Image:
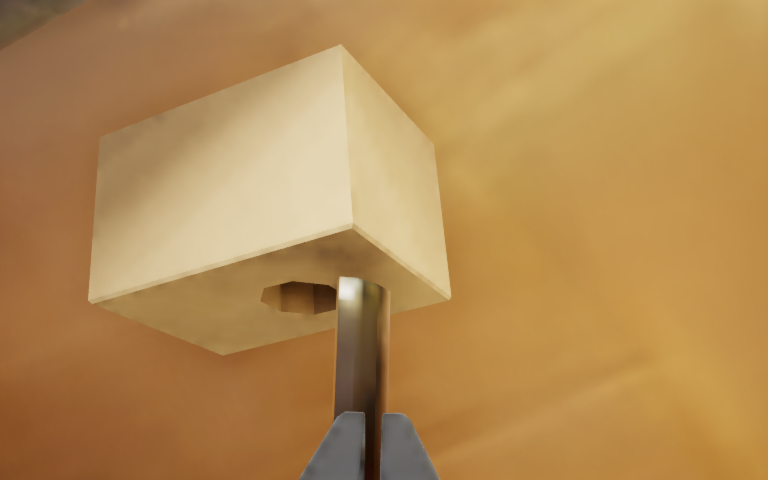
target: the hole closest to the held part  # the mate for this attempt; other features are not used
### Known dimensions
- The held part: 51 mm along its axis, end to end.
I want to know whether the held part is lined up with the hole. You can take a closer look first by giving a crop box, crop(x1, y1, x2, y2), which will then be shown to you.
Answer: crop(210, 110, 550, 450)
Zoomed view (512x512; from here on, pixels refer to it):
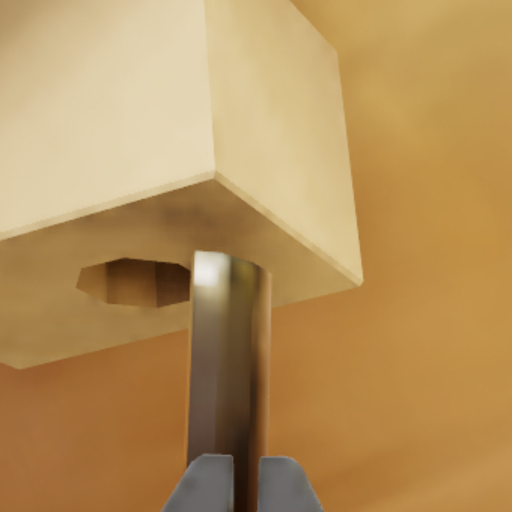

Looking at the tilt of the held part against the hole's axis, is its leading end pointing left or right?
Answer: right

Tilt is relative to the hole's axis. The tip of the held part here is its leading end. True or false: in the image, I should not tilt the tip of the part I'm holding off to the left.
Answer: False

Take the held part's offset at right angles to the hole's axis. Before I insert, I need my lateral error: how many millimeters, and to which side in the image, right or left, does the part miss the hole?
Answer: 9 mm, right

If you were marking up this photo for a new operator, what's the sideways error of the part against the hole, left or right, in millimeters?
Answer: Right, 9 mm

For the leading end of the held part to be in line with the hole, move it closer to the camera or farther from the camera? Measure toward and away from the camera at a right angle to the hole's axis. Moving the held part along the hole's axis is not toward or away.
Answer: farther

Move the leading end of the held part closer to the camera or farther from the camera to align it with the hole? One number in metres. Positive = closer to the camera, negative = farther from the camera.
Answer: -0.015

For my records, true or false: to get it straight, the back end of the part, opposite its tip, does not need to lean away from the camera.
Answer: True
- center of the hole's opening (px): (141, 284)
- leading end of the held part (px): (231, 259)

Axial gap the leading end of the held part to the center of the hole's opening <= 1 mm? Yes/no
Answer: no
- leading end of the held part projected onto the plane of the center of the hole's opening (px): (228, 219)
